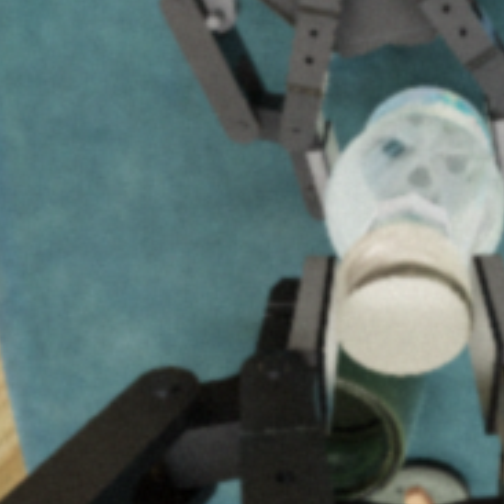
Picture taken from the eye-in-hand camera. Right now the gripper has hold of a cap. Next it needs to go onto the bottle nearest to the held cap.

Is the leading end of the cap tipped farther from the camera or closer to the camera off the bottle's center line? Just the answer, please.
Closer

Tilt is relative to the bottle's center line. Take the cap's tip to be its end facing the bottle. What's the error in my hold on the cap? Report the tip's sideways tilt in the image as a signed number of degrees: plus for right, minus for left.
-9°

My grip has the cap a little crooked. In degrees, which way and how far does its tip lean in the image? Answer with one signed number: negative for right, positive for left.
9°
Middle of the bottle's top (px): x=406, y=255
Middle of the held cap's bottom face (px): x=401, y=275
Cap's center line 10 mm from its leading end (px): x=403, y=302
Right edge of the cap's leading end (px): x=463, y=281
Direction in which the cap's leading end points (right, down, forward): [0.03, -0.48, 0.88]
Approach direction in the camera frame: [0.14, -0.19, 0.97]
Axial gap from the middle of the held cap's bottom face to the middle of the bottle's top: 15 mm
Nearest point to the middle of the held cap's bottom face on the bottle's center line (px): x=402, y=274
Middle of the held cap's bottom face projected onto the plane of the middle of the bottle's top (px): x=405, y=255
